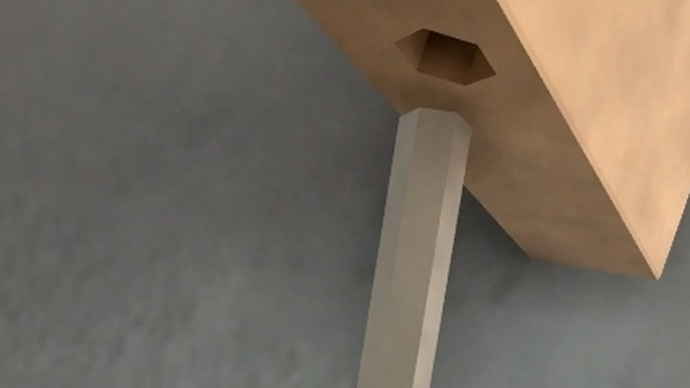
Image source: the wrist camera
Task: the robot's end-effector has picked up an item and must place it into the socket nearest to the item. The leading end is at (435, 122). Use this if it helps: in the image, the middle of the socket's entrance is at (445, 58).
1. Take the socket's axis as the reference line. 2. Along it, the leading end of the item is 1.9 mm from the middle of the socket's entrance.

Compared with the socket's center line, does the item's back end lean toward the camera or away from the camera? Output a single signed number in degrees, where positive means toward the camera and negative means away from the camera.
-1

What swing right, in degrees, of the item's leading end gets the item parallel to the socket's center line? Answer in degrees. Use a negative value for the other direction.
9

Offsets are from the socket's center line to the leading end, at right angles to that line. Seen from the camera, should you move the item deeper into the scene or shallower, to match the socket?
Shallower

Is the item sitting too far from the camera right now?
Yes

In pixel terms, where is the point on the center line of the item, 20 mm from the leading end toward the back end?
(403, 326)

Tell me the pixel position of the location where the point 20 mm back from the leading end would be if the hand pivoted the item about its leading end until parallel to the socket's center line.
(372, 318)
